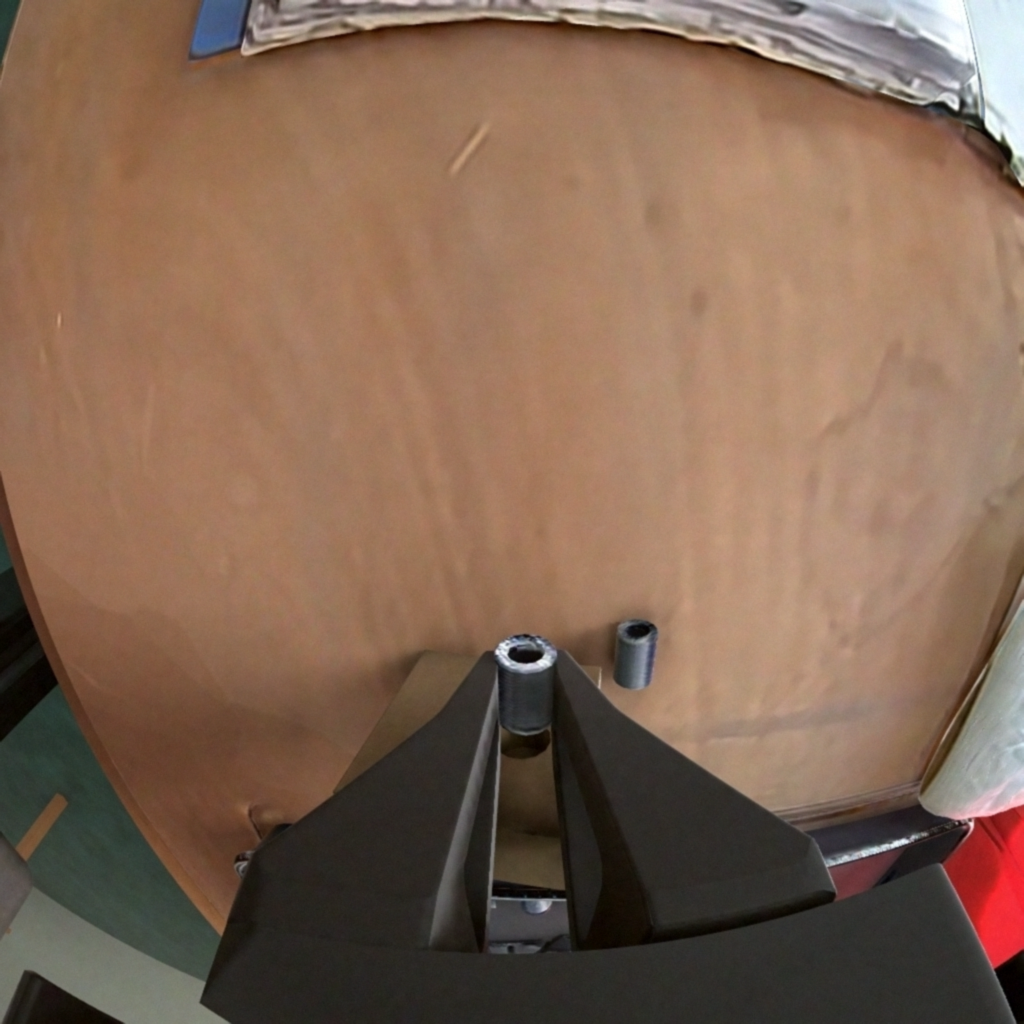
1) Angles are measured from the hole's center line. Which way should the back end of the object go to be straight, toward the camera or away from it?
Away from the camera, by 3°.
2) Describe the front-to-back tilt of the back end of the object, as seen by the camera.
Leaning toward the camera
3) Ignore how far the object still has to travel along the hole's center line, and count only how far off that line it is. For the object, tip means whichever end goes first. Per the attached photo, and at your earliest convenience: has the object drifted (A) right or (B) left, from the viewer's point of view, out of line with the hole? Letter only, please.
A
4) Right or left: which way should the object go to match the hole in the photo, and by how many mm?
Left, 1.2 mm
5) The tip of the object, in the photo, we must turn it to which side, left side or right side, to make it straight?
right
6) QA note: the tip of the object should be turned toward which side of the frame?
Right
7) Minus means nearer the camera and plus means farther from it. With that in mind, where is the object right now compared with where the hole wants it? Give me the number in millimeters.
-9.0 mm
